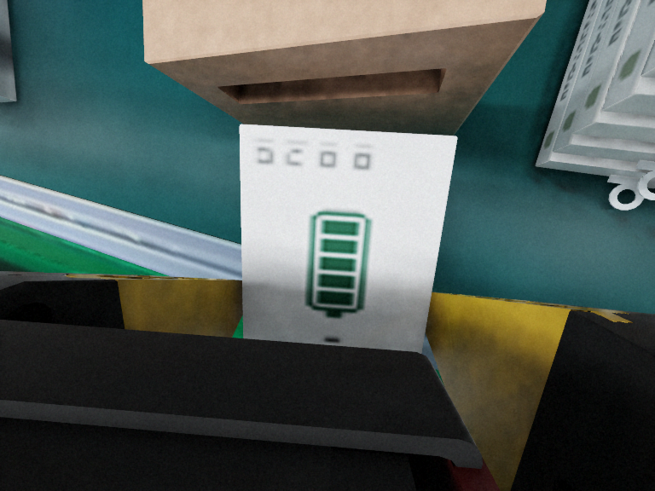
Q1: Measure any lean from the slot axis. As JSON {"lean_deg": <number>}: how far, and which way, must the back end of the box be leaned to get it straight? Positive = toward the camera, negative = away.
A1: {"lean_deg": 5}
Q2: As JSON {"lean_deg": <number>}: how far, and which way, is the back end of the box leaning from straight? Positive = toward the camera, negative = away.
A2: {"lean_deg": -5}
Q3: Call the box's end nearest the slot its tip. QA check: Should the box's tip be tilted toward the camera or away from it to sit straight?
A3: The tip should be tilted 5° away from the camera.
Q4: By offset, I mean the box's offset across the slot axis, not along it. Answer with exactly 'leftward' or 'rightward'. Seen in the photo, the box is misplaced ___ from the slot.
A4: rightward
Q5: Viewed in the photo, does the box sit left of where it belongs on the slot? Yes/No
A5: No
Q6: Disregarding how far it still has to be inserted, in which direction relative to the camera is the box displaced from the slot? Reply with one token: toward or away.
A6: away
